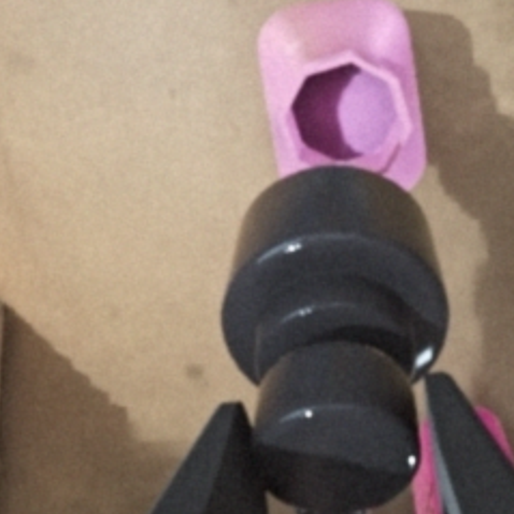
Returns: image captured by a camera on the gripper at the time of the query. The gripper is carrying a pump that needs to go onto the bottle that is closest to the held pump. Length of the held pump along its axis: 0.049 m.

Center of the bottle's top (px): (345, 122)
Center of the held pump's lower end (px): (334, 255)
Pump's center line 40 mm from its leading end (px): (335, 416)
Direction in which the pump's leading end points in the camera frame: [0.04, -0.47, 0.88]
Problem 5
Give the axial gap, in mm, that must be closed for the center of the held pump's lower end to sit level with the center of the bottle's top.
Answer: Can't tell exactly from nearly end-on: roughly 28 to 45 mm. A look from the side would settle it.
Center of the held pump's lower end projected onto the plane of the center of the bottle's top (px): (334, 201)
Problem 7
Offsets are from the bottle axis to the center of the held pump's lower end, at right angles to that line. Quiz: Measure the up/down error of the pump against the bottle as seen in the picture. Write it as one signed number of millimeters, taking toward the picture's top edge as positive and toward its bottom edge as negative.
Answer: -18 mm
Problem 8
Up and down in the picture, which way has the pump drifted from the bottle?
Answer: Down
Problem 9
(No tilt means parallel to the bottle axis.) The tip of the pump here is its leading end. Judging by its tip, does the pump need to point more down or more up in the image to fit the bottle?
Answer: down
